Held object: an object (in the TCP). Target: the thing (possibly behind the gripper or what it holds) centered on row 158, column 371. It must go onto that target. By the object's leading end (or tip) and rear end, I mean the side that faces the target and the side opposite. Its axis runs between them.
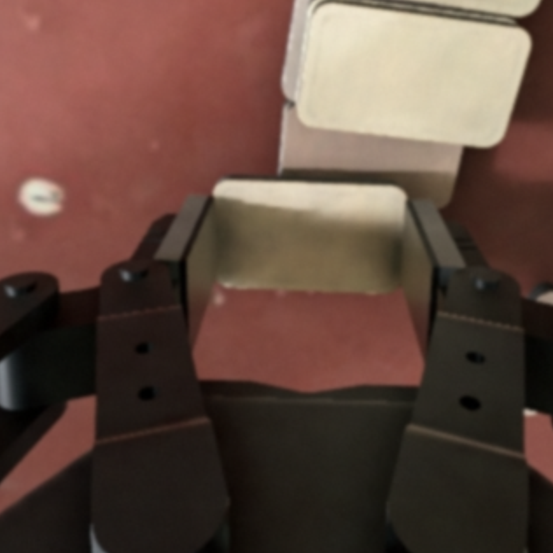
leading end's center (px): [308, 230]
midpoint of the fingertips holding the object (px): [308, 240]
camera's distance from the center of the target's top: 16.5 cm
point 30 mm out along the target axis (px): [392, 223]
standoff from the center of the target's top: 12.4 mm
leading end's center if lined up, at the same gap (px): [379, 182]
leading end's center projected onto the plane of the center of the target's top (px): [306, 203]
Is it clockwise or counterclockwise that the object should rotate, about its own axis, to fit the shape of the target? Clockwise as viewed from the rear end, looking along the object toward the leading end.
clockwise
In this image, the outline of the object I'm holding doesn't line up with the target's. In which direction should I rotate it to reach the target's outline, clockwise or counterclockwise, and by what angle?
Clockwise, 4.7°.
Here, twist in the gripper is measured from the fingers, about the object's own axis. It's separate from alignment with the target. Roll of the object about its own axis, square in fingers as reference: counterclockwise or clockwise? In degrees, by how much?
clockwise, 0.9°
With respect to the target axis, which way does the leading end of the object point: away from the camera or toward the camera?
away
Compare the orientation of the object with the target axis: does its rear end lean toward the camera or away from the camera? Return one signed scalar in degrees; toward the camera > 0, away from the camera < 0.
+11.4
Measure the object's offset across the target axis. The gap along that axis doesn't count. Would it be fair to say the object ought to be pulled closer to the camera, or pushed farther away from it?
pulled
